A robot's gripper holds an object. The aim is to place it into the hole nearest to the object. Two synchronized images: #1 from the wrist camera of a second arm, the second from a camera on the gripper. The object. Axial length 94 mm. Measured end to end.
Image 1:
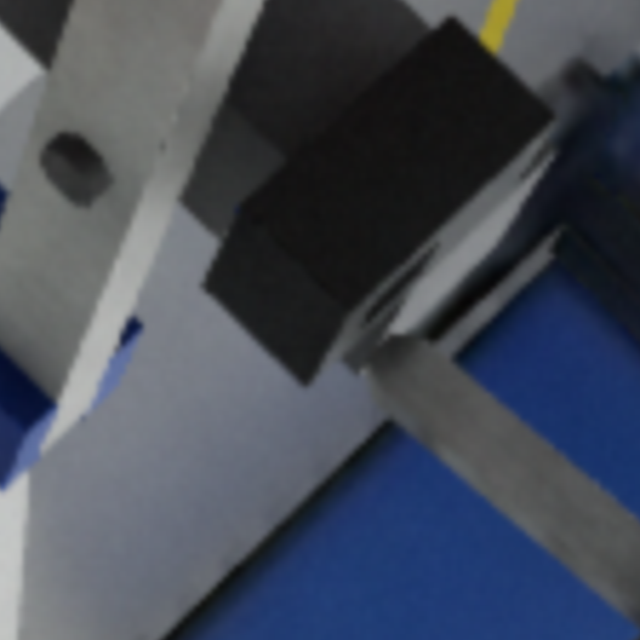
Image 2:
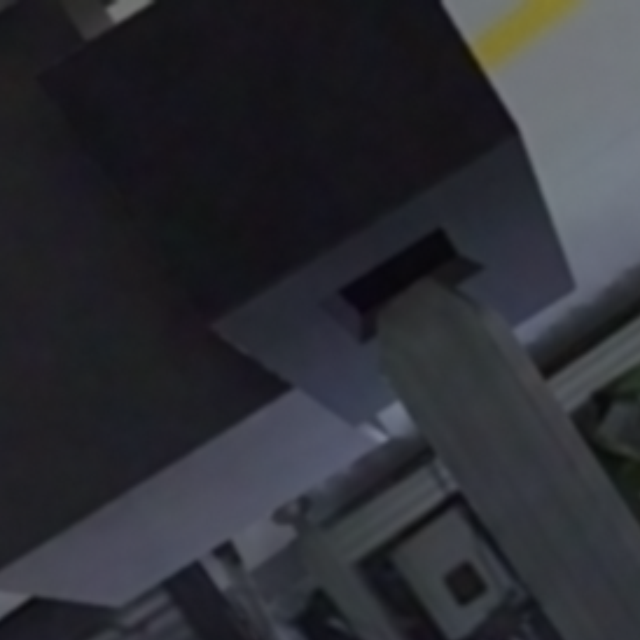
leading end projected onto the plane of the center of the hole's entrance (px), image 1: (353, 328)
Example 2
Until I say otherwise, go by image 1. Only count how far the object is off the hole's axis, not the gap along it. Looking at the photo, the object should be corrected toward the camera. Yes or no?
No
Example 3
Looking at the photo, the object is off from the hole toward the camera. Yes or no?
Yes
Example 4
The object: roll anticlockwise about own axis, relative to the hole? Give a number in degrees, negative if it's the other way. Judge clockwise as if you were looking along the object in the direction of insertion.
12
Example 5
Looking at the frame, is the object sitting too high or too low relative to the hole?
Too low
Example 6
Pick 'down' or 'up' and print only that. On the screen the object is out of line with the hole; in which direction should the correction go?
up
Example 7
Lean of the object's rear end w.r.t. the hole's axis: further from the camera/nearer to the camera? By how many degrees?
further, 1°
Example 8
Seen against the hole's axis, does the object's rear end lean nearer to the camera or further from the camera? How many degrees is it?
further, 1°
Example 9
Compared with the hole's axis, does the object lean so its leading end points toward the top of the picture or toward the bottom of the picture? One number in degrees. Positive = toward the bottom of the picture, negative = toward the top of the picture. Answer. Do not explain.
4
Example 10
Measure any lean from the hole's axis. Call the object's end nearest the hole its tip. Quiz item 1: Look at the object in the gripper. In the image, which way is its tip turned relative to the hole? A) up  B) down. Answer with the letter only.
B
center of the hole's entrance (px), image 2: (406, 283)
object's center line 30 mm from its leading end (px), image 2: (630, 622)
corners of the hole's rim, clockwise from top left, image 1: (378, 297), (441, 237), (420, 272), (358, 331)
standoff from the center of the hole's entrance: 4.1 mm
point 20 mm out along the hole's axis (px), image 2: (541, 491)
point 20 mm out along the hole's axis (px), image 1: (508, 391)
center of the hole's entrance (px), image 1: (400, 284)
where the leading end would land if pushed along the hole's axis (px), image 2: (380, 248)
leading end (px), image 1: (376, 351)
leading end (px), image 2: (411, 296)
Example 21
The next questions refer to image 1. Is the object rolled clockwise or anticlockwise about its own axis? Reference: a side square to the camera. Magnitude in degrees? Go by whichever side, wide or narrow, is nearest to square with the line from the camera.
Can't tell exactly from this view: probably between 17° clockwise and 21° anticlockwise. A closer look or another angle would help.
